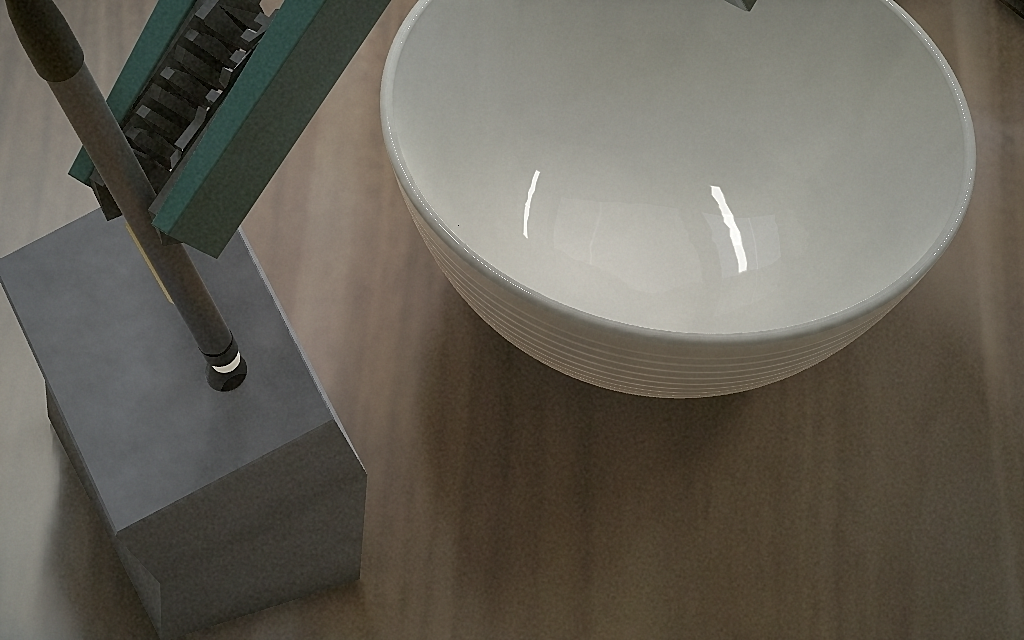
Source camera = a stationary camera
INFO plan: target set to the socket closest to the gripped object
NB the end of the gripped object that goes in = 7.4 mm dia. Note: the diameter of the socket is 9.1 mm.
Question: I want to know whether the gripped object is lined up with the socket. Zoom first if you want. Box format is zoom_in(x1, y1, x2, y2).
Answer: zoom_in(190, 320, 290, 420)
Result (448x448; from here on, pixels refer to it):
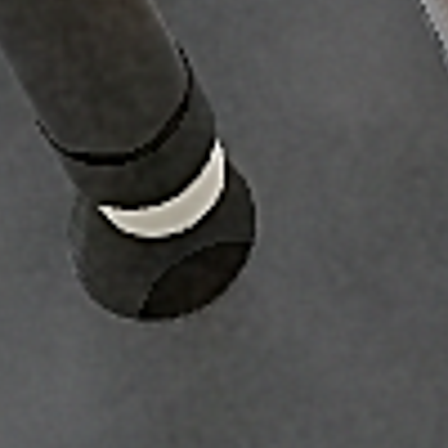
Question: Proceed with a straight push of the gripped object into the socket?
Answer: No. Swing the gripped object's tail end 2.4° toward the bottom of the picture, pivoting on its leading end. Shift the gripped object 2 mm toward the bottom of the picture. Then slide it straight in.
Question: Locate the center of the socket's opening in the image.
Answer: (161, 230)
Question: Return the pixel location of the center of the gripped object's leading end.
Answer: (163, 182)
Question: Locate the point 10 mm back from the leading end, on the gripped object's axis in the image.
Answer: (113, 92)
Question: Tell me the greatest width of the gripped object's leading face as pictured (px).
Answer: 134
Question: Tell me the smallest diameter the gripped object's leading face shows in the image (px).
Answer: 117
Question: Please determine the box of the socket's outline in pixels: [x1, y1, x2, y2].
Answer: [66, 141, 255, 321]
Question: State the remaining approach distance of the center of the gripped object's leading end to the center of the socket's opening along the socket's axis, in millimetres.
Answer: 2 mm
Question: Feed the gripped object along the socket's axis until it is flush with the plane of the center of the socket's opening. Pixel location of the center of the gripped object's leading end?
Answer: (174, 199)
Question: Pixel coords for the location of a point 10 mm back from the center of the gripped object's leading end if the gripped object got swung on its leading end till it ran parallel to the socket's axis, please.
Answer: (109, 100)
